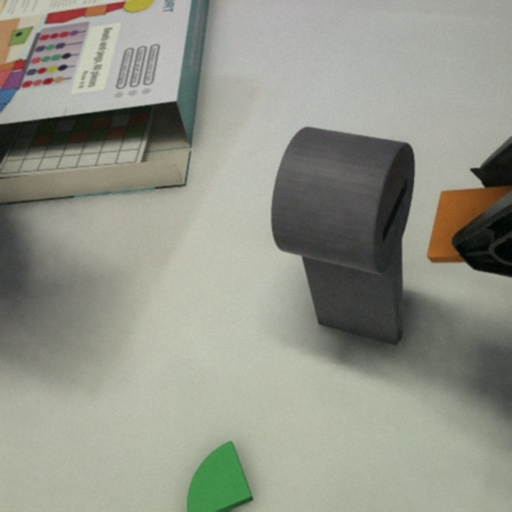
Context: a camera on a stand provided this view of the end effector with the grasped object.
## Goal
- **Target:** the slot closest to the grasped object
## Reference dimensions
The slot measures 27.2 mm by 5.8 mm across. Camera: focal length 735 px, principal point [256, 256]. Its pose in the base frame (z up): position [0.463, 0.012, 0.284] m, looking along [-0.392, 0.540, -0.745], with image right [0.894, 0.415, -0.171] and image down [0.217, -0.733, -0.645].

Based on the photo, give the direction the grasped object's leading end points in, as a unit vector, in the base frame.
[-0.94, 0.01, -0.34]
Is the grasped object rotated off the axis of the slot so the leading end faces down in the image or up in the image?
down
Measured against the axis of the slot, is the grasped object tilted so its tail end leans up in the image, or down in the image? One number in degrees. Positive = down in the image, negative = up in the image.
-13
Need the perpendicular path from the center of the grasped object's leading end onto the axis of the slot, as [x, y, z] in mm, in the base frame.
[0.0, 3.7, 0.3]
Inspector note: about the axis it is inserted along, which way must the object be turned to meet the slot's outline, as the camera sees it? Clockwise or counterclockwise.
clockwise
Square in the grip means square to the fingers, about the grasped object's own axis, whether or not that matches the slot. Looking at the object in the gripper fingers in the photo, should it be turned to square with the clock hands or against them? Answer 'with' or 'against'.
with
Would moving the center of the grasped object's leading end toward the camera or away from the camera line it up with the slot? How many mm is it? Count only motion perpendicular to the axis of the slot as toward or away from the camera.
away, 2.2 mm
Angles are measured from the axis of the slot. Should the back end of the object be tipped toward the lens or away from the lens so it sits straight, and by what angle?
Away from the lens, 16°
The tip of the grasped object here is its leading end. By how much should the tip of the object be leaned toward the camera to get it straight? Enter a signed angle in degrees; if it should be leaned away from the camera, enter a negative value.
16°
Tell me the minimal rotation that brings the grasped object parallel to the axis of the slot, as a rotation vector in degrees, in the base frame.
[0, 20, 0]
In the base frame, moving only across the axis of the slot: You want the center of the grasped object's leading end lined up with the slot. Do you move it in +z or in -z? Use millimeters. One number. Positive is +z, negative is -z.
0.3
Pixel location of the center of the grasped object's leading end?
[435, 226]
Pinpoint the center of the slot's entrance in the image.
[395, 209]
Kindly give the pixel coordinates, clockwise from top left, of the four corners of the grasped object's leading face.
[440, 190], [445, 197], [431, 263], [425, 257]
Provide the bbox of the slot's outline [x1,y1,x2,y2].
[382, 176, 407, 243]
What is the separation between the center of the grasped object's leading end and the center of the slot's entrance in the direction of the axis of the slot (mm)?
15.3 mm
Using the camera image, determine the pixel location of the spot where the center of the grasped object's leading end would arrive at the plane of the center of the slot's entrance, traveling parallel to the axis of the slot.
[392, 217]
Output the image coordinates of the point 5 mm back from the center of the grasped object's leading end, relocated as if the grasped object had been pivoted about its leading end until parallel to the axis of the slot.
[450, 229]
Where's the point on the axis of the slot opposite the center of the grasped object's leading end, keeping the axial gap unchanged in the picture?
[439, 218]
